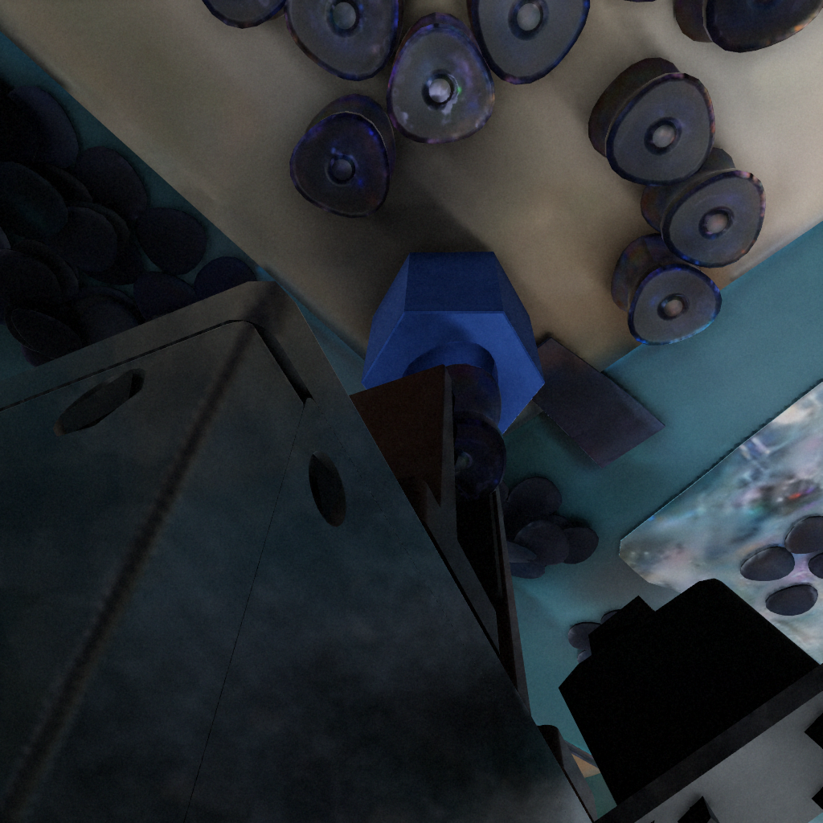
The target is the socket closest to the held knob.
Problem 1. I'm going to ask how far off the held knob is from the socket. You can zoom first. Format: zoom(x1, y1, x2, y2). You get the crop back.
zoom(370, 320, 550, 500)
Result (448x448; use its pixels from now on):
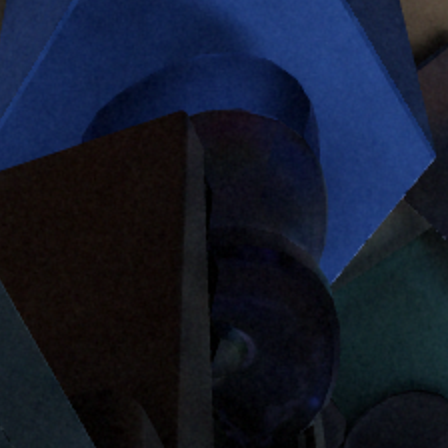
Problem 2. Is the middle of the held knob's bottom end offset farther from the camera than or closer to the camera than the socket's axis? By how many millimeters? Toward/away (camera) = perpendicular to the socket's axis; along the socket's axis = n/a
2.0 mm closer
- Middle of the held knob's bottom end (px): x=209, y=212
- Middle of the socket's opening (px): x=206, y=159
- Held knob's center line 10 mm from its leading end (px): x=210, y=278
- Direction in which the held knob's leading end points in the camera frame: [0.04, -0.60, 0.80]
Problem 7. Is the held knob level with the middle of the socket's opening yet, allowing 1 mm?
No
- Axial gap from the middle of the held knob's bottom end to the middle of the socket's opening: 11.8 mm
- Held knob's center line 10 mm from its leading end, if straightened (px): x=211, y=277
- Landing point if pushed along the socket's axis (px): x=207, y=143
